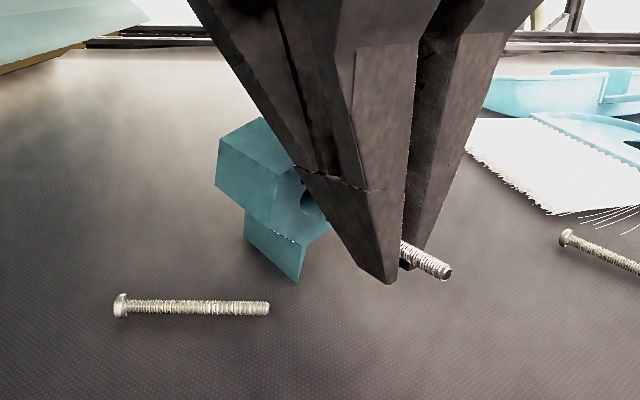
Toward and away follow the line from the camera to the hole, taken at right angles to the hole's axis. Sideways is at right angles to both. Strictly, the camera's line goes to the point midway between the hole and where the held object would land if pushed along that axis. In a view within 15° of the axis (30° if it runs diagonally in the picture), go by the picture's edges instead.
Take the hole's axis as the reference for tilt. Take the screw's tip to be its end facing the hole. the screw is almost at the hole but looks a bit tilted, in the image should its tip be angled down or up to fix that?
its tip should be angled up.
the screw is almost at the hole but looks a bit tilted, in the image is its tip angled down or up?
its tip is angled down.
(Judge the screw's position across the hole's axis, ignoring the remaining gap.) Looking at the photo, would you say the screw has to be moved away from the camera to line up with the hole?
No
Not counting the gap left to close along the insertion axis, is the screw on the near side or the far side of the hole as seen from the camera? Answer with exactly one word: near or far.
far
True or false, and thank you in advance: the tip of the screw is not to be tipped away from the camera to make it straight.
True
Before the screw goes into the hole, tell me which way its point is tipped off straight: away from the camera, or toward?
Away
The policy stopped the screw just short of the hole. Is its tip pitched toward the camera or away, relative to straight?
Its tip is pitched away from the camera.
